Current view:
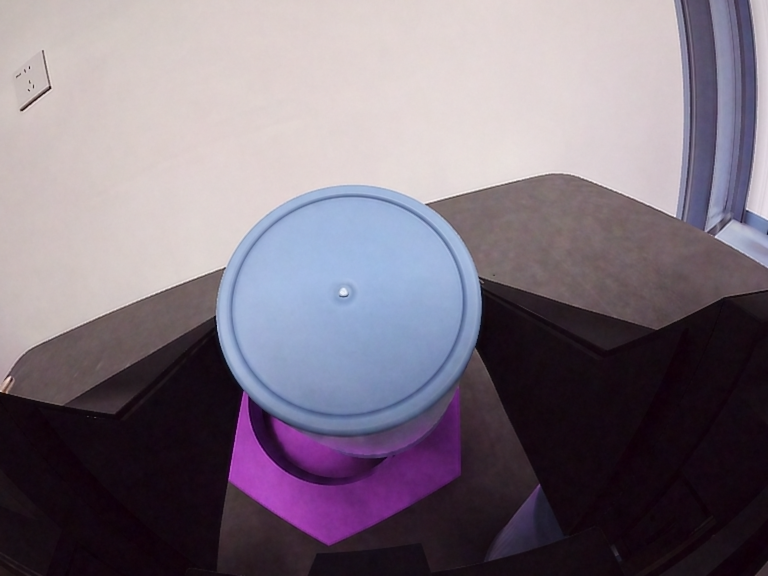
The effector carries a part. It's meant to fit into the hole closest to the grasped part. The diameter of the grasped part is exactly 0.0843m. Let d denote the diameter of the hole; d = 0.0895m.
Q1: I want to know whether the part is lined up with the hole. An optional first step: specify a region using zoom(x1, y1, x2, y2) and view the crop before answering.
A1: zoom(160, 136, 600, 576)
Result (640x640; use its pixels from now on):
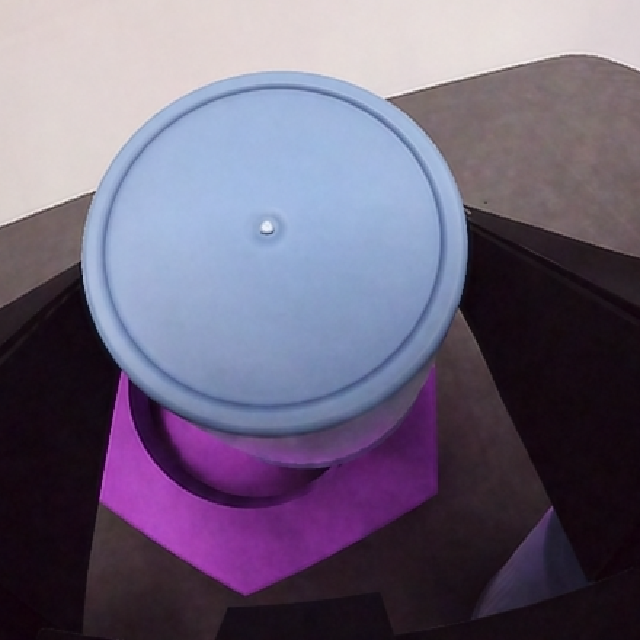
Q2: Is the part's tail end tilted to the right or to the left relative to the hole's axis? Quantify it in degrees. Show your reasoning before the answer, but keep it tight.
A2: Leading end at (305, 346)
50 mm back along its center line: (294, 315)
If it were straight, that would be at (298, 325)
The difference has a component of 3.8 px to the left
At about 4.05 px/mm, that's 3.8 / 4.05 = 0.9 mm
Its tail end leans asin(0.9 / 50) = 1° that way, so its leading end points to the right
Final answer: 1° left
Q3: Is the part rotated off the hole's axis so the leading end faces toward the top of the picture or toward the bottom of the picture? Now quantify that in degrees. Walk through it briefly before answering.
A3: Leading end at (305, 346)
50 mm back along its center line: (294, 315)
If it were straight, that would be at (298, 325)
The difference has a component of 9.3 px toward the top of the picture
At about 3.98 px/mm, that's 9.3 / 3.98 = 2.3 mm
Its tail end leans asin(2.3 / 50) = 3° that way, so its leading end points toward the bottom of the picture
Final answer: 3° down
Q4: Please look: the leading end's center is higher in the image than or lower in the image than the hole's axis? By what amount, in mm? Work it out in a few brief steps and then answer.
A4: Leading end at (305, 346), hole at (243, 388)
Gap along the axis ≈ 10.3 mm
Pushed straight in, it lands at (306, 348)
Its miss has a component of 41.1 px toward the top of the picture
Scale that way ≈ 2.72 px/mm
Offset = 41.1 / 2.72 = 15.1 mm
Final answer: 15.1 mm higher
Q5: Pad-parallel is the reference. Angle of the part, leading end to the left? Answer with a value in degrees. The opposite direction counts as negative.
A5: -1
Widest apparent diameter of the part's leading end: 241 px
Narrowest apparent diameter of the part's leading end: 234 px
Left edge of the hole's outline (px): (128, 381)
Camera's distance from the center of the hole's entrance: 18.5 cm
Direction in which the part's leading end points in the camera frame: [0.01, 0.39, 0.92]
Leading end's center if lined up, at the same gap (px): (239, 388)
